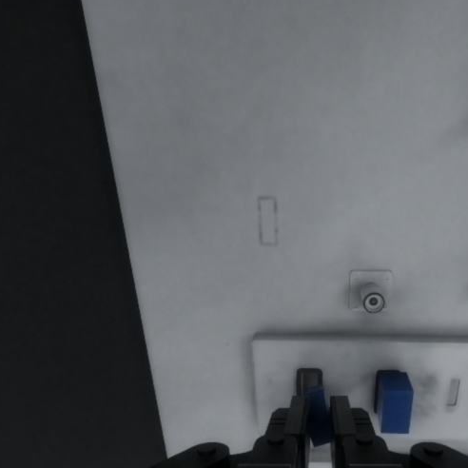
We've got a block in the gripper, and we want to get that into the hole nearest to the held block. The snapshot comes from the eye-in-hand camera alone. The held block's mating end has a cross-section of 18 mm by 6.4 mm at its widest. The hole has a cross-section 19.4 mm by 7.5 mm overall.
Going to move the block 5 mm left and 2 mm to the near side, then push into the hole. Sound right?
No. Tilt the block's tail end 10 degrees to the far side, pivoting on its leading end. Roll it 19 degrees clockwise, as seen from its tail end. Then make that move, and push it straight in.
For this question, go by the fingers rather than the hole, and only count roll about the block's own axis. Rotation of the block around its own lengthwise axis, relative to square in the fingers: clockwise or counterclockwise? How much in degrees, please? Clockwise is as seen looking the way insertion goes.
counterclockwise, 18 degrees
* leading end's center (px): (320,404)
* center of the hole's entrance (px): (309,391)
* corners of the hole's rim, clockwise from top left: (300,372), (317,372), (317,409), (301,409)
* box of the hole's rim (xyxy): [300, 372, 317, 409]
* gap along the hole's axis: 7 mm
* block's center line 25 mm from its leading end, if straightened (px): (318,441)
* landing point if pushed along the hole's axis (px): (320,395)
